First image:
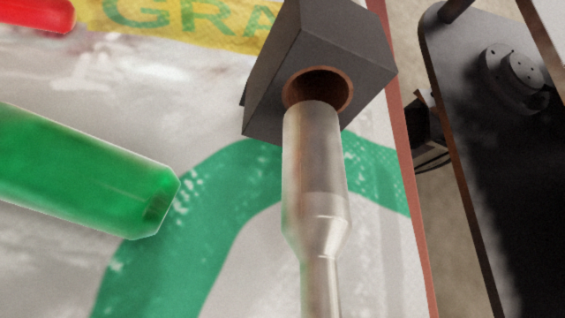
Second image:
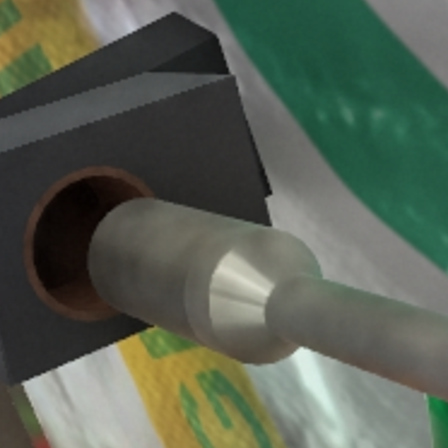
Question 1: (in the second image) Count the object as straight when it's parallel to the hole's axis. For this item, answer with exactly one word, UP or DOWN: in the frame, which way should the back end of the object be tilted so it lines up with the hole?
UP
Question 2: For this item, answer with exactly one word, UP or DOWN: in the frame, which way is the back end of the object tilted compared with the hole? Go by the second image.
DOWN
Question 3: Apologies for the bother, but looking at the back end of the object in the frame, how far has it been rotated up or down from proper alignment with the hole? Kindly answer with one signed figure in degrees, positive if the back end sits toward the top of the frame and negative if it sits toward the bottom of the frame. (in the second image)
-2°
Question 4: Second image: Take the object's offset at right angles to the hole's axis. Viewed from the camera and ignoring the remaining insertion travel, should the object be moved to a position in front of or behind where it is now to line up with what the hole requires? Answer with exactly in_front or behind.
in_front
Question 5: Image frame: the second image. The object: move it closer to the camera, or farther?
Closer
